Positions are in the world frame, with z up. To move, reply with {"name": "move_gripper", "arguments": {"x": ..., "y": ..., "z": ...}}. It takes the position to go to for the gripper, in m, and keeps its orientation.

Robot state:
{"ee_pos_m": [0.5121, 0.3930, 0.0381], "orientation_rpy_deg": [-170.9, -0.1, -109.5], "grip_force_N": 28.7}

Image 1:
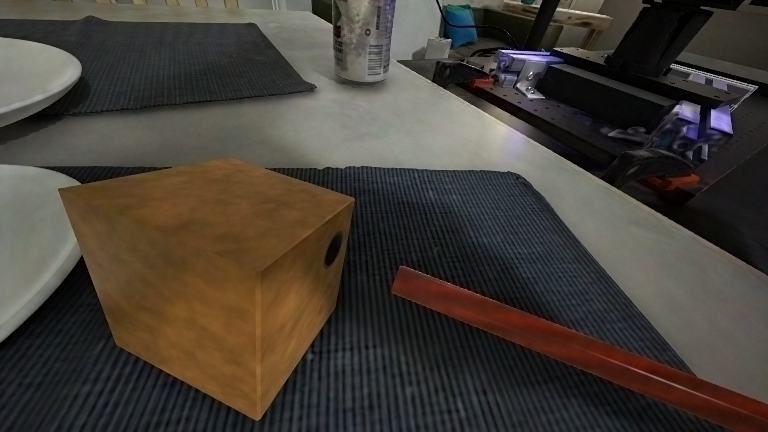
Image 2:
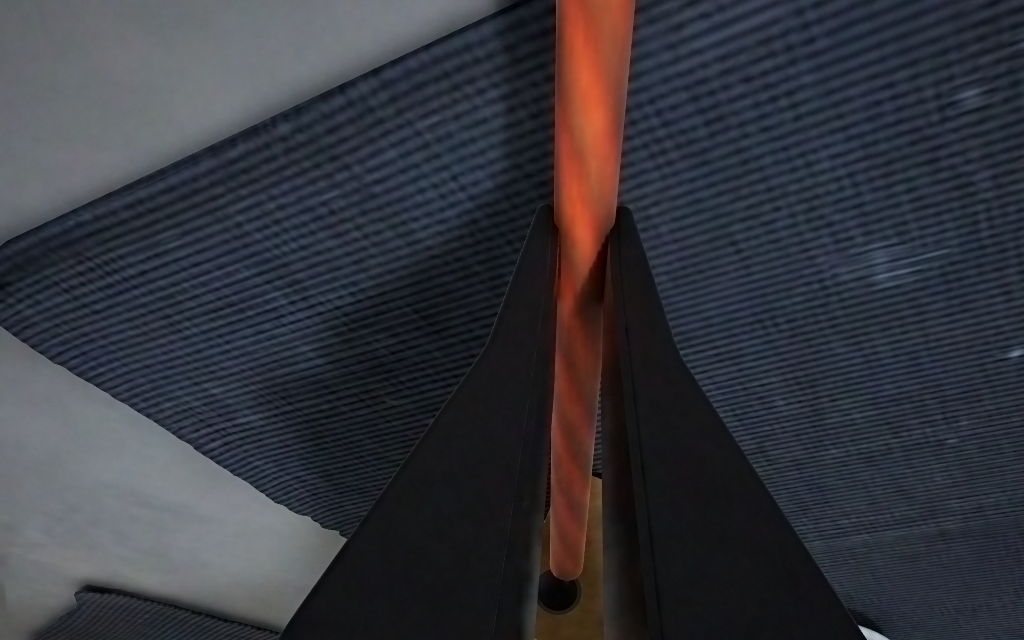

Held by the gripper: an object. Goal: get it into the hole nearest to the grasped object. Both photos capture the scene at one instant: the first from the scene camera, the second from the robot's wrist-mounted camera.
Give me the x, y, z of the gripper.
[0.5121, 0.3930, 0.0381]
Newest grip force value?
28.7 N
